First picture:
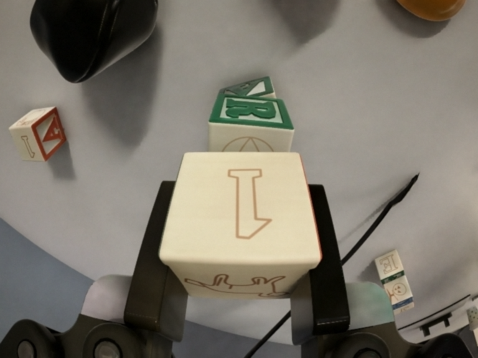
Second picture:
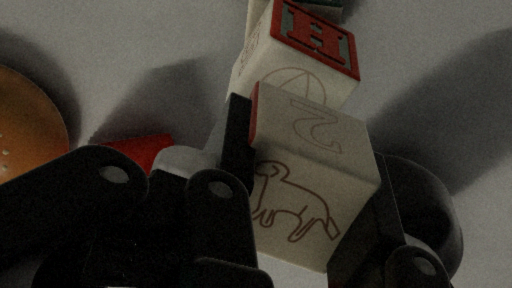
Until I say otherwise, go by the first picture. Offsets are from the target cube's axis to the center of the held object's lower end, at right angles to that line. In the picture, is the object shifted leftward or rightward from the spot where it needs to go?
It's shifted leftward.

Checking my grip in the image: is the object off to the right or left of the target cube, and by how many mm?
Left, 1.6 mm

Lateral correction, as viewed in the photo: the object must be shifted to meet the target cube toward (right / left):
Right

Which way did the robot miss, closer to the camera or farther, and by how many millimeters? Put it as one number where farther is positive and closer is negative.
-3.0 mm

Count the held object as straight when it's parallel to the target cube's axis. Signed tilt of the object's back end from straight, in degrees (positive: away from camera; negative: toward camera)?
+8°

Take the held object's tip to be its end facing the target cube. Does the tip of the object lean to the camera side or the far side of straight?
It leans to the camera side, by 8°.

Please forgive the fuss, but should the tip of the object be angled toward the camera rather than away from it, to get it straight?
No

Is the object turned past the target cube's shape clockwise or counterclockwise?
counterclockwise
